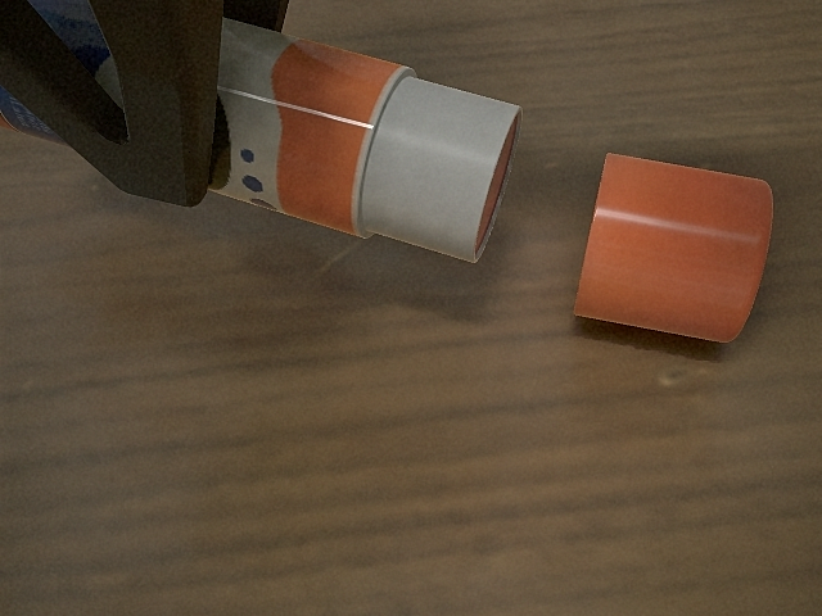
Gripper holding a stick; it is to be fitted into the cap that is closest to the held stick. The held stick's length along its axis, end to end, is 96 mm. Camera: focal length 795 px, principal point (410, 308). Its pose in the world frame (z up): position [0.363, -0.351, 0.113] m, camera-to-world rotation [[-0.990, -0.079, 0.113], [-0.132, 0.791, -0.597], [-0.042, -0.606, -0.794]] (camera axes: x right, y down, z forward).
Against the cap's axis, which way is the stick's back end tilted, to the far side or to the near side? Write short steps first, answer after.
Leading end at (498, 186)
50 mm back along its center line: (201, 101)
If it were straight, that would be at (200, 135)
The difference has a component of 5.3 px to the near side
At about 3.1 px/mm, that's 5.3 / 3.1 = 1.7 mm
Its back end leans asin(1.7 / 50) = 2° that way, so its leading end points to the far side
=> near side
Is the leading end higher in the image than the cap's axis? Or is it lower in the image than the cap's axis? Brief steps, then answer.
Leading end at (498, 186), cap at (590, 234)
Gap along the axis ≈ 14.6 mm
Pushed straight in, it lands at (595, 203)
Its miss has a component of 31.7 px toward the top of the picture
Scale that way ≈ 6.44 px/mm
Offset = 31.7 / 6.44 = 4.9 mm
=> higher
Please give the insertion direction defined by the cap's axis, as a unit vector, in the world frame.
[-0.99, 0.16, 0.00]
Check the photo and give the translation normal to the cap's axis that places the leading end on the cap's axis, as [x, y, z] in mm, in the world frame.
[-1.2, -7.0, -14.3]
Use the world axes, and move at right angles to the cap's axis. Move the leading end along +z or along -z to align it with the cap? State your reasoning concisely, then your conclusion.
Move toward the bottom of the picture ≈ 4.9 mm, along [0.11, 0.71, -0.70]
Move to the far side ≈ 15.1 mm, along [-0.11, -0.69, -0.71]
z: 4.9 × -0.7 + 15.1 × -0.71 = -14.2 mm
=> -z
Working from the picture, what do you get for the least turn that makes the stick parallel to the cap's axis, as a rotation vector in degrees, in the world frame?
[1, 6, 3]
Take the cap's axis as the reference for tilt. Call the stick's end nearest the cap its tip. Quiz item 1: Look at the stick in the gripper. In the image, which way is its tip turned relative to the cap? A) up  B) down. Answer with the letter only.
B
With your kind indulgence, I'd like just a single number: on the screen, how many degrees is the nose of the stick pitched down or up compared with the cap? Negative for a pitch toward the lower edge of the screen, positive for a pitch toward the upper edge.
-6°
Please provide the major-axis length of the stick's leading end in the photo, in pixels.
163 px
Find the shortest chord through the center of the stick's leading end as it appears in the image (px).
16 px
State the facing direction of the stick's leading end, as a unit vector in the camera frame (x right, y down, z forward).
[0.94, 0.30, -0.16]
